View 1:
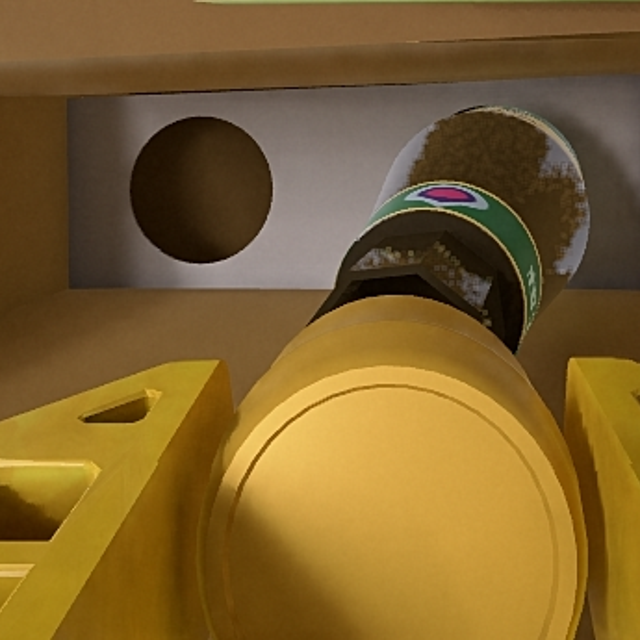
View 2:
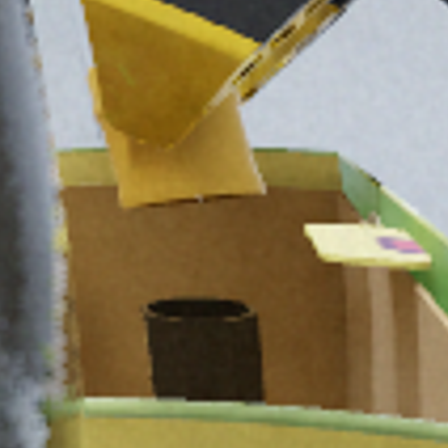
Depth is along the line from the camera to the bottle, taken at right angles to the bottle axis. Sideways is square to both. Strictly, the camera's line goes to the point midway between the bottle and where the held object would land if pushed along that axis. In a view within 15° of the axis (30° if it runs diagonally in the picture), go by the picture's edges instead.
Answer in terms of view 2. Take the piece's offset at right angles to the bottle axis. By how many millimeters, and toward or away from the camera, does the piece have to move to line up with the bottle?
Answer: 4.7 mm toward the camera.
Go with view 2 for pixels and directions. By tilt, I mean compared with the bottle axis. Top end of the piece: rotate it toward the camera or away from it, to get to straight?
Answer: Toward
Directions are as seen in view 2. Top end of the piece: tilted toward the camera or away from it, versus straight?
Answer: Away
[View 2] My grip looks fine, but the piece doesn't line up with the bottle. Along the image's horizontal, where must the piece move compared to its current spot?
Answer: To the left of it.
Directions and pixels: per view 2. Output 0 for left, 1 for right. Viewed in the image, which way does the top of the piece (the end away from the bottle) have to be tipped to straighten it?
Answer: 1
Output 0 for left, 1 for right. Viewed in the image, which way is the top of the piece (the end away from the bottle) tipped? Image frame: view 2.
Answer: 0
